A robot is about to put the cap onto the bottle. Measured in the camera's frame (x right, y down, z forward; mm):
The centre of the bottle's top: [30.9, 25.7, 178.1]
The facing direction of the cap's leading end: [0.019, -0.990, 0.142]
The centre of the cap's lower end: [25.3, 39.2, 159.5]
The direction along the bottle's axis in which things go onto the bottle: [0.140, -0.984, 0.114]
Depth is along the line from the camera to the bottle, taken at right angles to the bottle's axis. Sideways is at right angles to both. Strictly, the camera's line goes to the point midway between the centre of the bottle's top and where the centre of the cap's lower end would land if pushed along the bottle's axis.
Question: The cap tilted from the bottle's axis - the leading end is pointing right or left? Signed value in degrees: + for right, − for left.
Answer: -7
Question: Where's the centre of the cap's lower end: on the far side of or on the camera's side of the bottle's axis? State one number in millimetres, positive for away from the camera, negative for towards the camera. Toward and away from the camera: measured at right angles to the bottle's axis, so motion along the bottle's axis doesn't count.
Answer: -17.2
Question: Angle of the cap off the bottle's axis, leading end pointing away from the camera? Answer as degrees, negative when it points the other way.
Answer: 0
